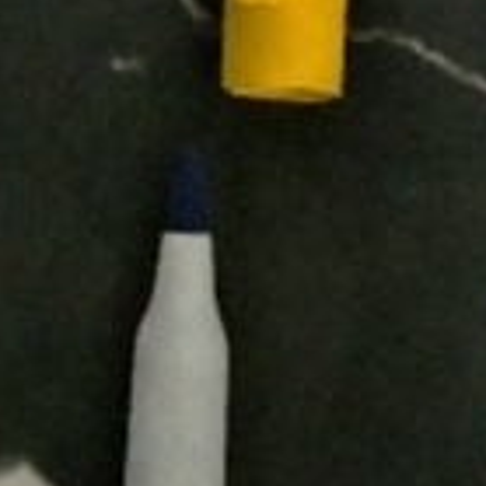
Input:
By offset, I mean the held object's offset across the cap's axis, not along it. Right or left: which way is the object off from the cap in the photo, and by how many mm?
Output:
Left, 7.9 mm
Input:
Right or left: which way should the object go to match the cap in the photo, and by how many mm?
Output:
Right, 7.9 mm
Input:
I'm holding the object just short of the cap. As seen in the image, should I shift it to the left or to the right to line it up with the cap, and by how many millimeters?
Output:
To the right, 7.9 mm
